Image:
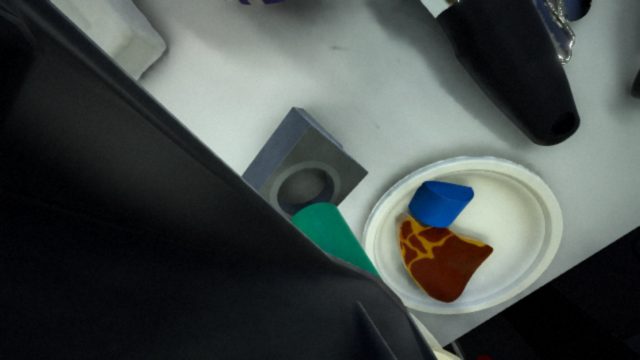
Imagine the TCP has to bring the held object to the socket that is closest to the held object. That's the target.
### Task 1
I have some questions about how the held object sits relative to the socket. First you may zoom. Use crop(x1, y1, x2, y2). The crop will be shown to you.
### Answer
crop(190, 110, 350, 270)
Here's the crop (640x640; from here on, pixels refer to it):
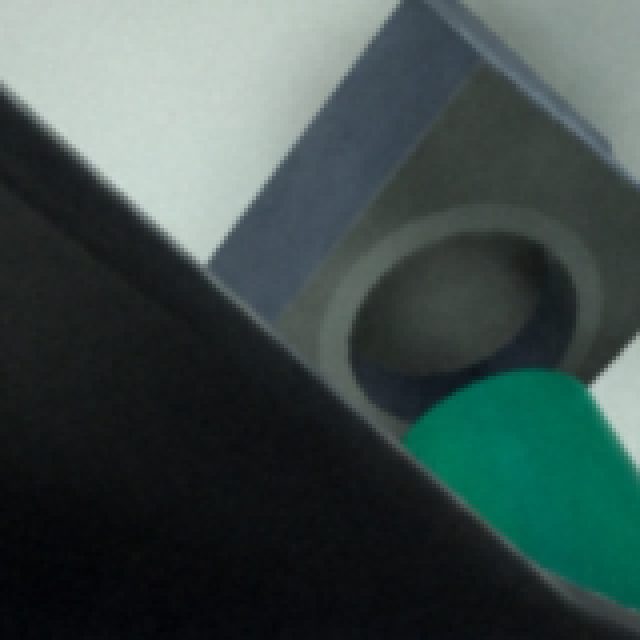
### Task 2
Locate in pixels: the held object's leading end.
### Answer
[496, 449]
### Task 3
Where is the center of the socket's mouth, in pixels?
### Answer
[468, 335]
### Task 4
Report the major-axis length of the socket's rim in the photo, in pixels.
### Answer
239 px
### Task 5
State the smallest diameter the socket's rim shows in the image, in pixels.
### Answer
182 px
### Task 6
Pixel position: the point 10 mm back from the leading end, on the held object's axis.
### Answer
[524, 510]
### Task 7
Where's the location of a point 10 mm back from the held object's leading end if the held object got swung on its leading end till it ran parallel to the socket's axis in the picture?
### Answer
[521, 505]
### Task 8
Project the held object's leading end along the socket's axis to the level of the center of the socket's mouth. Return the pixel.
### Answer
[477, 409]
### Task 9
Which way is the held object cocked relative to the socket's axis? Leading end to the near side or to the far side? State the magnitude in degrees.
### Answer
Near side, 6°
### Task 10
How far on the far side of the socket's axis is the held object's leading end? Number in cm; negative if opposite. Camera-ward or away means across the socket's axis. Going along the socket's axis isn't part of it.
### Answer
1.3
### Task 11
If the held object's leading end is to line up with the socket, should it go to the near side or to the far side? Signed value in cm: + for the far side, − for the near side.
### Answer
-1.3
